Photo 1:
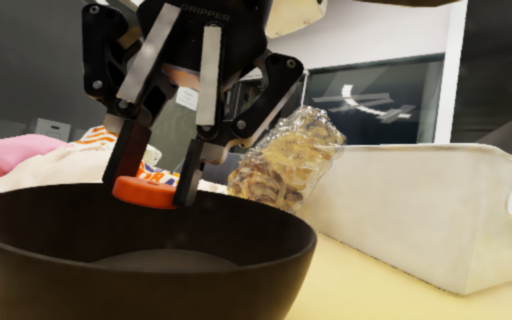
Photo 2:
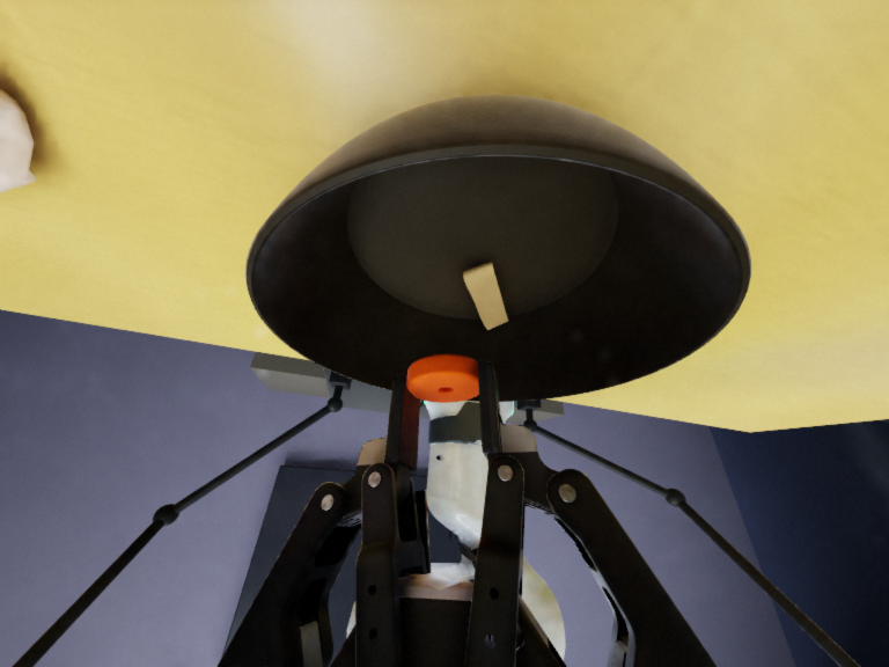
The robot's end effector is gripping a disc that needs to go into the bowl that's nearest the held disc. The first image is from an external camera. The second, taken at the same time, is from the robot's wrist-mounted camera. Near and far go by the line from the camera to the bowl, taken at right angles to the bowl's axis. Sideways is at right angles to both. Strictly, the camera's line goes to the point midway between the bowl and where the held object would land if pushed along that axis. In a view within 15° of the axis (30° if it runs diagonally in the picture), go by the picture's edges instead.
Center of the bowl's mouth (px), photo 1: (182, 205)
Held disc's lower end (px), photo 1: (147, 200)
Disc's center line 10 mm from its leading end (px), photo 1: (153, 183)
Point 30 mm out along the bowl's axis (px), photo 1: (190, 159)
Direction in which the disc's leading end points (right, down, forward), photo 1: [-0.26, 0.96, -0.11]
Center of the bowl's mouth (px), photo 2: (473, 352)
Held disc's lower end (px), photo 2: (445, 370)
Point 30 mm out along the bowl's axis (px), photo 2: (472, 424)
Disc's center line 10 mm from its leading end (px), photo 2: (445, 390)
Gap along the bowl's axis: 2.5 mm
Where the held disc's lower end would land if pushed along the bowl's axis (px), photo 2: (445, 365)
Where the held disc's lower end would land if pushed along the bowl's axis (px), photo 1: (147, 205)
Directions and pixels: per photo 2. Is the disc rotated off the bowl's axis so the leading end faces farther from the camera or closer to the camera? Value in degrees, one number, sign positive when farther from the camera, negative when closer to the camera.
5
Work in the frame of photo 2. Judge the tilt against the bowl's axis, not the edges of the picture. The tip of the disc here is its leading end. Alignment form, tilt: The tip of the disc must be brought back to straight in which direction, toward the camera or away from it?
The tip must be brought back 5° toward the camera.
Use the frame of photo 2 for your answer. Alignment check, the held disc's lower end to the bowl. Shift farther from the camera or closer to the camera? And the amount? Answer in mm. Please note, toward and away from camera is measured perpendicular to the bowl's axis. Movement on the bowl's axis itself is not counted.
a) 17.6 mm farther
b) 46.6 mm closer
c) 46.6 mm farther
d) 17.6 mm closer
d
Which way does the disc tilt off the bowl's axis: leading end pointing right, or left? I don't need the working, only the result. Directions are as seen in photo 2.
Left
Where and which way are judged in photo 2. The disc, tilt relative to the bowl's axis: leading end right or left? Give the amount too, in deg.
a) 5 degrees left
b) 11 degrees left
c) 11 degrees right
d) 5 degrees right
a
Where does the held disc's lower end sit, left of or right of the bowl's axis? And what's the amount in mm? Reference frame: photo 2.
Left, 12.3 mm
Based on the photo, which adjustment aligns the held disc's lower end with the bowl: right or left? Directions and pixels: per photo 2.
Right
